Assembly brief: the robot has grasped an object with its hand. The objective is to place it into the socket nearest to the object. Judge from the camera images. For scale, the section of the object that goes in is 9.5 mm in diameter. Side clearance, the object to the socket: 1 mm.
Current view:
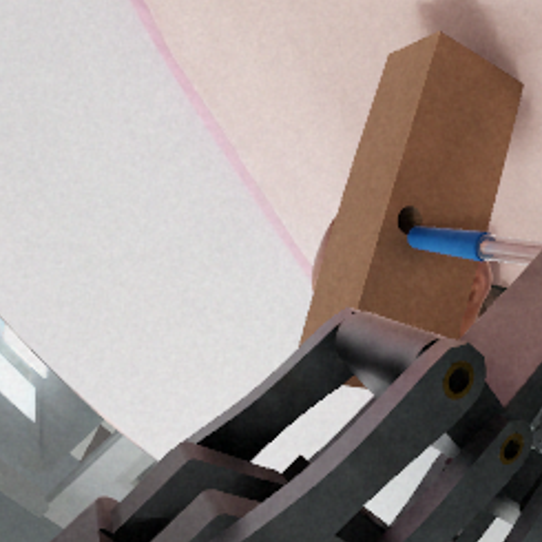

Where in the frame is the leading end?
(415, 237)

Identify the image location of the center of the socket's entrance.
(409, 220)

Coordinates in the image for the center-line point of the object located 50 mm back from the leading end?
(504, 249)

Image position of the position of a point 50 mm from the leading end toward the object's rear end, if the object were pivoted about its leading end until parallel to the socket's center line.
(501, 249)

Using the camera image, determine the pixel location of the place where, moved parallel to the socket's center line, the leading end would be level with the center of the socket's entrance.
(412, 236)

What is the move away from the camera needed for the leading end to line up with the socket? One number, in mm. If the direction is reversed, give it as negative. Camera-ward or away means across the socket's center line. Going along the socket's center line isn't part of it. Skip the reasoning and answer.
-2.3

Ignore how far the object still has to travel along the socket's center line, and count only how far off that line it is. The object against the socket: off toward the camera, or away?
away

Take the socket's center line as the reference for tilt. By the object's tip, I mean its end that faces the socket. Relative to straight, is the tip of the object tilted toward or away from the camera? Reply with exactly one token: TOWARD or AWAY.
TOWARD

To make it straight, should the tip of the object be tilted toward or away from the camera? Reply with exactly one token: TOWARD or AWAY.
AWAY
